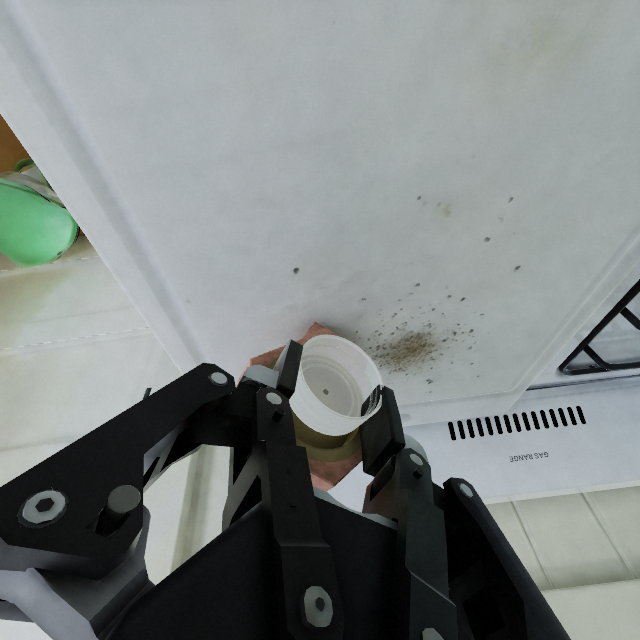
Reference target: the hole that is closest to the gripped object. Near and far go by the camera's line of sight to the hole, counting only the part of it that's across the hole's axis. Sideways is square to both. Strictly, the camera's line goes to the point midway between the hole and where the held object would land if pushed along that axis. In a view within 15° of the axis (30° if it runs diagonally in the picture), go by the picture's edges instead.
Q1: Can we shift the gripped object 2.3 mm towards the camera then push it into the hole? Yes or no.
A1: Yes. It's already straight, so go ahead.
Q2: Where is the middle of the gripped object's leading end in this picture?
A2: (325, 392)
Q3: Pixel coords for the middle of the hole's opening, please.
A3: (318, 399)
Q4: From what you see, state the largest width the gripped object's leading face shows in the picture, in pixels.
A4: 91
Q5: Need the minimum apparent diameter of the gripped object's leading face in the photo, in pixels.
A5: 68
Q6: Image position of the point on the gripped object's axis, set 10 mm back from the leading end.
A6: (334, 382)
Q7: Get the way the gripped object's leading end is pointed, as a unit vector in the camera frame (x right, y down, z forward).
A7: [-0.45, 0.63, 0.63]
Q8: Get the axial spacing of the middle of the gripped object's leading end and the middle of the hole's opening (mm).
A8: 4.0
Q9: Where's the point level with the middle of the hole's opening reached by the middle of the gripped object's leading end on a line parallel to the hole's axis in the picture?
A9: (321, 396)
